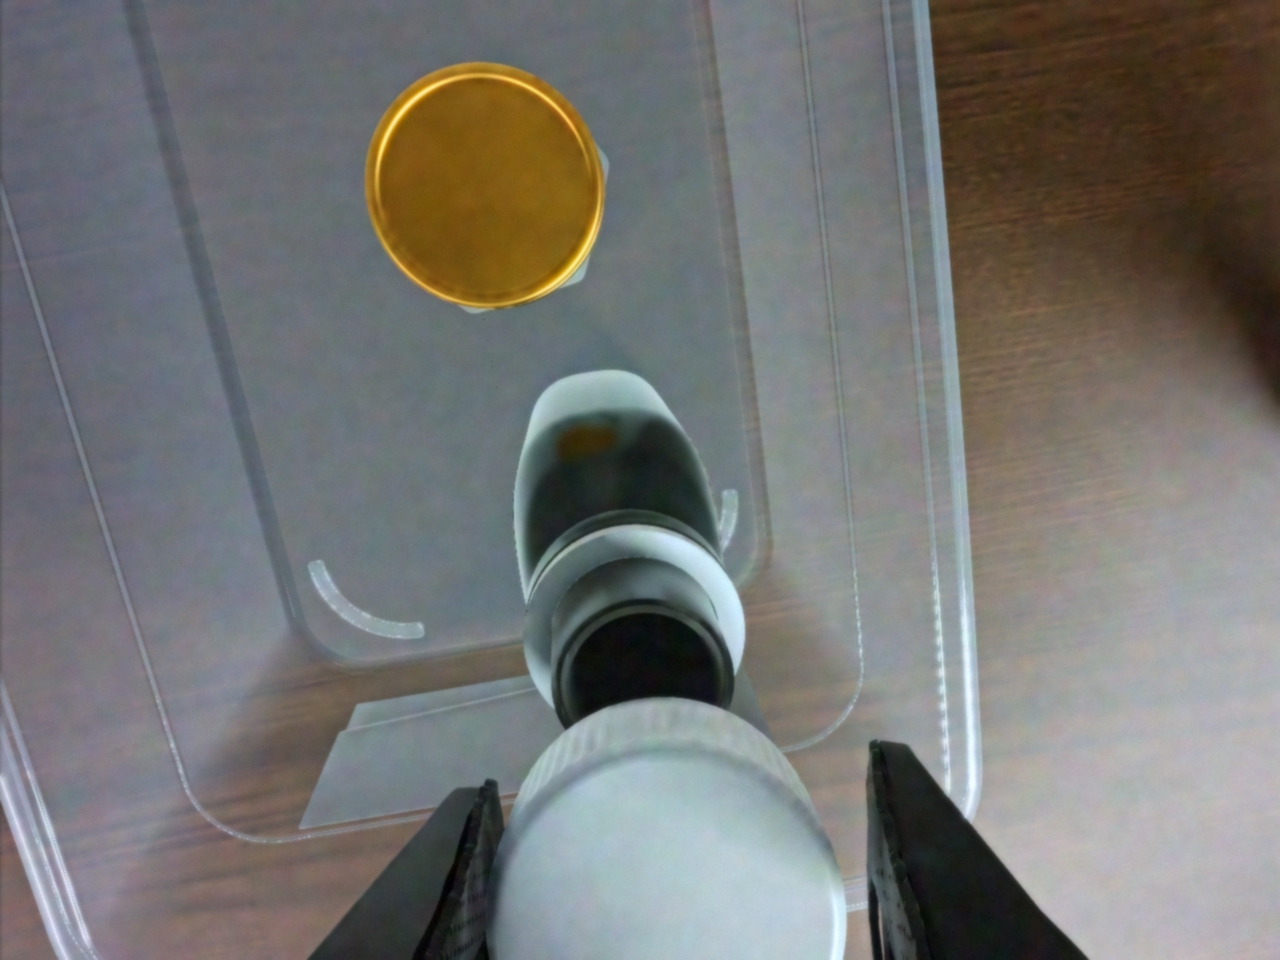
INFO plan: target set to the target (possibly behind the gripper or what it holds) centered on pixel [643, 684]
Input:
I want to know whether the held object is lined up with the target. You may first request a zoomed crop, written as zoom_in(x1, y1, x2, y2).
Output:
zoom_in(380, 440, 900, 960)
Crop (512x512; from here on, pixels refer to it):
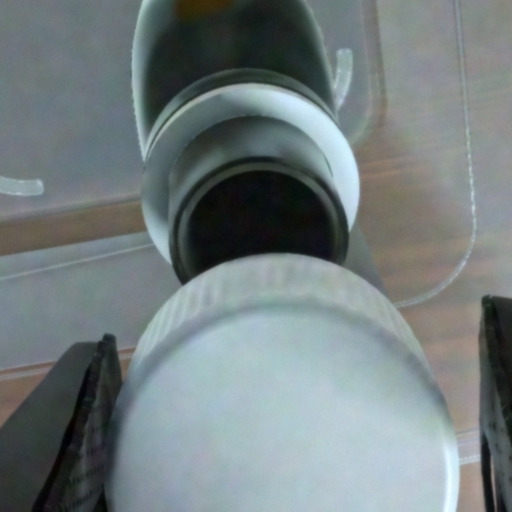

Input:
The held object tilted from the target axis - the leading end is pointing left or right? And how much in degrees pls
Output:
2 degrees right

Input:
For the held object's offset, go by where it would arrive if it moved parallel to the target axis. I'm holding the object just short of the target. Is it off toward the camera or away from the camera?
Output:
It's off away from the camera.

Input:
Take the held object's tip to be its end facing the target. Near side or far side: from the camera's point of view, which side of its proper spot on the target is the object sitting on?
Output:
Far side

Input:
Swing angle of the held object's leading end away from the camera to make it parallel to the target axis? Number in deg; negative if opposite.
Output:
-14
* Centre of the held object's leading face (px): (278, 405)
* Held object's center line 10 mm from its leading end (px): (280, 447)
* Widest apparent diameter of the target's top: 183 px
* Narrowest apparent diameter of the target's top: 168 px
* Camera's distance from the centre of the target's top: 12.3 cm

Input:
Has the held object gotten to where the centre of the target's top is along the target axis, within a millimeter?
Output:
No
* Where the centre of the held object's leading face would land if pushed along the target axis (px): (258, 285)
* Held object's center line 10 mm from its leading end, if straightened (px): (289, 471)
